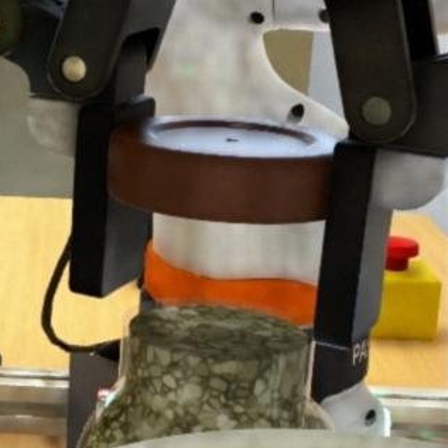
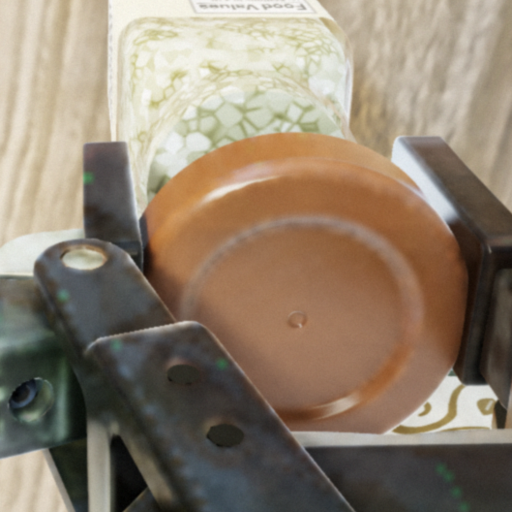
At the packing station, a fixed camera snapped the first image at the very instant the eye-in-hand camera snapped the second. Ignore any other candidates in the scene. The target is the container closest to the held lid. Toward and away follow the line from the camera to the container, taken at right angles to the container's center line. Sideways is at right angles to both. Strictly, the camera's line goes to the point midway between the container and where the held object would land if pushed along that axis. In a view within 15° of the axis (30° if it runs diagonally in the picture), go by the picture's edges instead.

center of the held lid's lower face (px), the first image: (227, 197)
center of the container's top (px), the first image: (217, 324)
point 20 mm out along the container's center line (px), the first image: (226, 223)
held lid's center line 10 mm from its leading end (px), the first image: (231, 144)
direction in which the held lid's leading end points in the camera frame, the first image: [-0.04, 0.97, 0.24]
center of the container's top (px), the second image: (251, 191)
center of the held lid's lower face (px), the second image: (282, 279)
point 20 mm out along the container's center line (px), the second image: (273, 248)
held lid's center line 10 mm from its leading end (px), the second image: (296, 316)
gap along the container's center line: 25.5 mm
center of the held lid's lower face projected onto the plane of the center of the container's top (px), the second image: (253, 203)
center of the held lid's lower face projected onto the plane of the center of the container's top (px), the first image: (216, 327)

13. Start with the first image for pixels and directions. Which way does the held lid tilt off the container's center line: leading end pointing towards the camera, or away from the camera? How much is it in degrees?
towards, 1°

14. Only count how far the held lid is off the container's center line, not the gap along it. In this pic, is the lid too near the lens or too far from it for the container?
Too near

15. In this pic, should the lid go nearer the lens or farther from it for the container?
Farther

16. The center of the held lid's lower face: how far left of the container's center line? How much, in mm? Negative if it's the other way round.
0.2

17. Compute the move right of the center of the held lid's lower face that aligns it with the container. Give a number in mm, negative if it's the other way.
0.2
